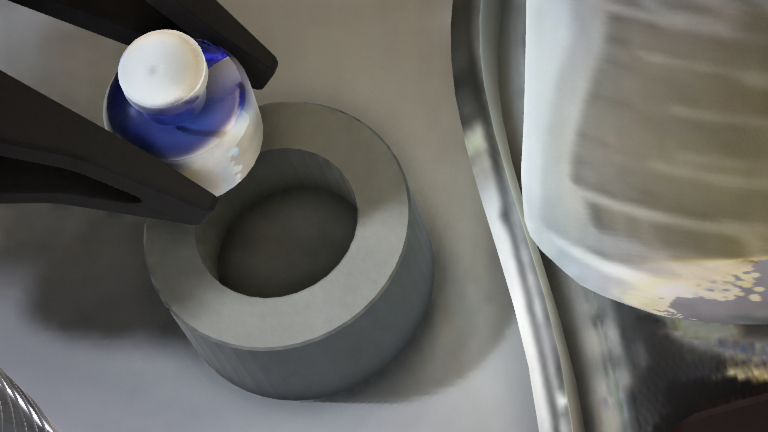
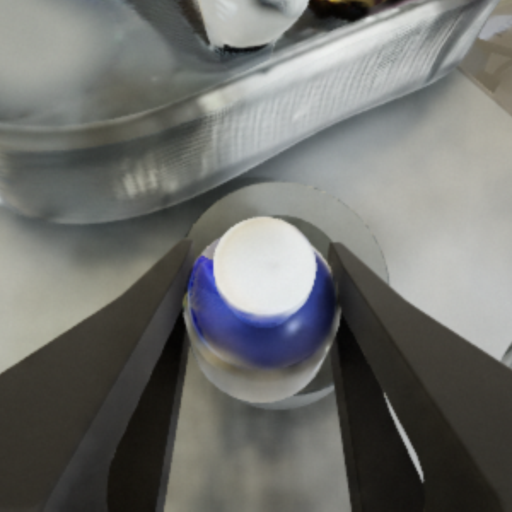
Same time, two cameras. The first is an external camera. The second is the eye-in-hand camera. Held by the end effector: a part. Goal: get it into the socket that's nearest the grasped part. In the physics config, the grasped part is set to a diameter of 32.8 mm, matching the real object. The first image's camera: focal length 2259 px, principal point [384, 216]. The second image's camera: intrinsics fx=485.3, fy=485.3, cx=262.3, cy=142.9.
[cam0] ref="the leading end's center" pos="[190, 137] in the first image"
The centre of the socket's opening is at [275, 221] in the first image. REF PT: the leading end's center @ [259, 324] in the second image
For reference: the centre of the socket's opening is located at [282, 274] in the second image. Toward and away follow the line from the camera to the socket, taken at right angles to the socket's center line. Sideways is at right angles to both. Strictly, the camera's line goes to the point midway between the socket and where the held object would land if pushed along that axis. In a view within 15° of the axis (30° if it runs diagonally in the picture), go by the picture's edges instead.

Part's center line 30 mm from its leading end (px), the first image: [162, 76]
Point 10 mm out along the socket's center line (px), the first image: [265, 202]
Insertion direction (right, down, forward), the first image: [0.19, 0.42, 0.89]
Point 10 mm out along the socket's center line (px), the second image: [284, 262]
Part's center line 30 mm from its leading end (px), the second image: [266, 270]
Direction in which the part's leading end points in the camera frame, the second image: [-0.05, 0.62, 0.78]
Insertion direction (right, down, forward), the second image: [-0.03, 0.56, 0.83]
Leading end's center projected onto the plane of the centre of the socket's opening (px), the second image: [257, 343]
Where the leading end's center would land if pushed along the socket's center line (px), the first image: [213, 175]
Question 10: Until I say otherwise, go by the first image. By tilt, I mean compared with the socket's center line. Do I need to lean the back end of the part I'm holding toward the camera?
No.
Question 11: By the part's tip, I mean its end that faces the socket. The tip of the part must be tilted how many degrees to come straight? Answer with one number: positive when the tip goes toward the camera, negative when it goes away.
+4°
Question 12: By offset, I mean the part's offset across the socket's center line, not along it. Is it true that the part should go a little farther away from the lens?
No
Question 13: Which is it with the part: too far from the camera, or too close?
Too far from the camera, 18.4 mm.
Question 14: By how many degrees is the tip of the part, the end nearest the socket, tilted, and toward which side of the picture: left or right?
2° to the left
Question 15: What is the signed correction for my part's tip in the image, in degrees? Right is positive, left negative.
2°
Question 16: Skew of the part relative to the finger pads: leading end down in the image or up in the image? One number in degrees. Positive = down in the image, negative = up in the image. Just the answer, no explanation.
-1
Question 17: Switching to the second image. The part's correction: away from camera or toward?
Away from the camera.
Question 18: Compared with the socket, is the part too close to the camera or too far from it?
Too close
